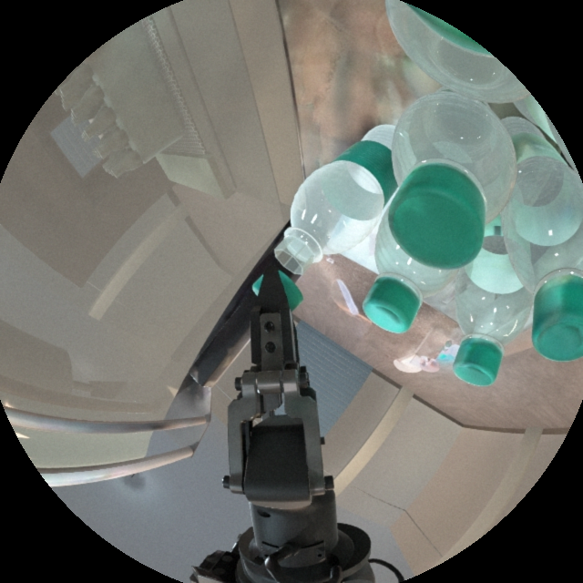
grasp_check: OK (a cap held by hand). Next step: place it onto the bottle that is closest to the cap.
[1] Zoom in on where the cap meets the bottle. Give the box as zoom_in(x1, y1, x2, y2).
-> zoom_in(230, 230, 330, 330)
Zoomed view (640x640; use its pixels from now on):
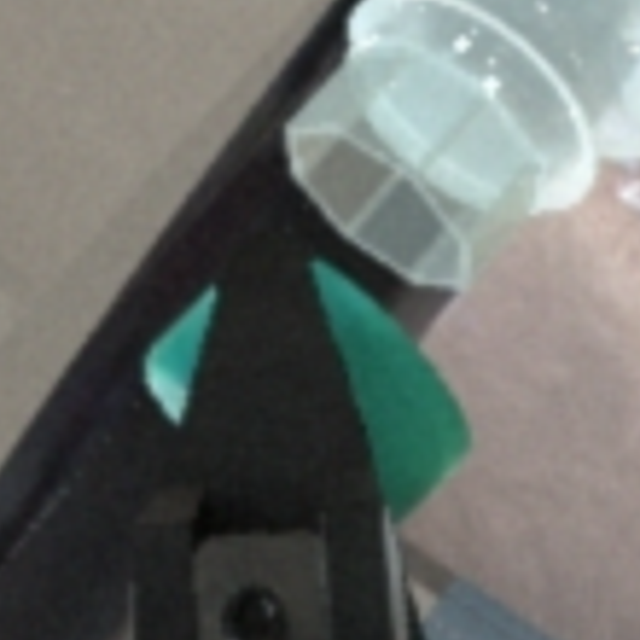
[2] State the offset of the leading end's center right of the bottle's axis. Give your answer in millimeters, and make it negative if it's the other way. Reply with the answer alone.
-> 8.4
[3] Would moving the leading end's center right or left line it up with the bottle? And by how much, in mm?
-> left, 8.4 mm
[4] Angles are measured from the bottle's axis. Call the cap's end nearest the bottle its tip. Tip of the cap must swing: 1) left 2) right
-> 1
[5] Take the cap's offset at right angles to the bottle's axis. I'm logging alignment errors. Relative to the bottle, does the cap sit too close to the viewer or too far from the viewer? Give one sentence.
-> It sits too far from the viewer.
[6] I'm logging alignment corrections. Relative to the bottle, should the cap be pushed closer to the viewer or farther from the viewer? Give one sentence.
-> It should be pushed closer to the viewer.
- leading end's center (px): (362, 350)
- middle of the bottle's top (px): (377, 208)
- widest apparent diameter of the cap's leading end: 295 px
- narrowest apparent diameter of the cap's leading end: 82 px
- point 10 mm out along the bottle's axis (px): (317, 277)
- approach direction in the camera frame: [0.60, -0.75, 0.28]
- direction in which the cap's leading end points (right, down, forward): [0.67, -0.69, 0.27]
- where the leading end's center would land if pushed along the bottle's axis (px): (429, 269)
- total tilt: 5.0°
